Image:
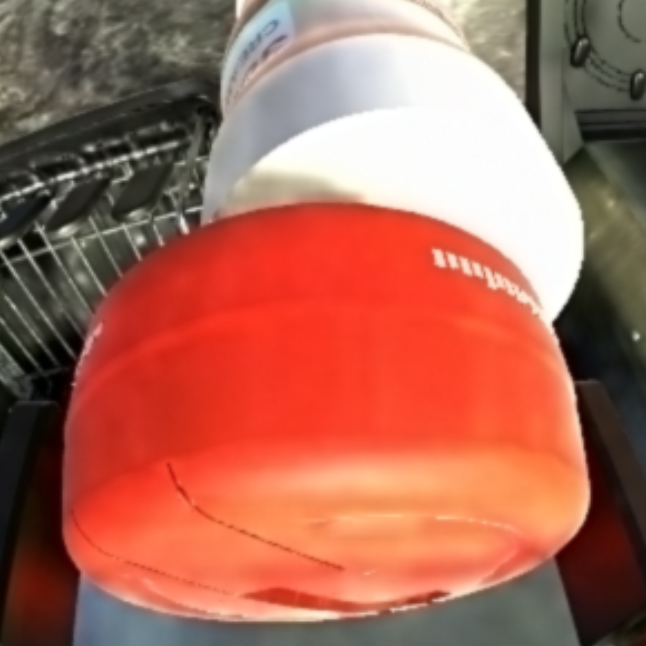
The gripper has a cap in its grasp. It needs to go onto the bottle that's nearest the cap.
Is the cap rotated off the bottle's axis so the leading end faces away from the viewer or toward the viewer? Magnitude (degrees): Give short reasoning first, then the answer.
Leading end at (314, 384)
30 mm back along its center line: (330, 568)
If it were straight, that would be at (330, 563)
The difference has a component of 6.3 px away from the viewer
At about 2.41 px/mm, that's 6.3 / 2.41 = 2.6 mm
Its tail end leans asin(2.6 / 30) = 5° that way, so its leading end points toward the viewer
Answer: toward, 5 degrees
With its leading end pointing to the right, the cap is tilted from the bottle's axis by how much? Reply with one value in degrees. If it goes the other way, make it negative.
1
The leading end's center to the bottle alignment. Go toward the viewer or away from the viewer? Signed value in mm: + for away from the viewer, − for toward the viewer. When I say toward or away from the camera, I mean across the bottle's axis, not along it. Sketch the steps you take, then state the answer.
Leading end at (314, 384), bottle at (393, 295)
Gap along the axis ≈ 11.8 mm
Pushed straight on, it lands at (310, 330)
Its miss has a component of 22.4 px away from the viewer
Scale that way ≈ 4.06 px/mm
Offset = 22.4 / 4.06 = 5.5 mm
Answer: -5.5
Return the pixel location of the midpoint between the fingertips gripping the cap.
(311, 385)
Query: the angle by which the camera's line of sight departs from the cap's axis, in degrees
58 degrees
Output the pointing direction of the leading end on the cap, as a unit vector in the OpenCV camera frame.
[-0.10, -0.86, 0.50]
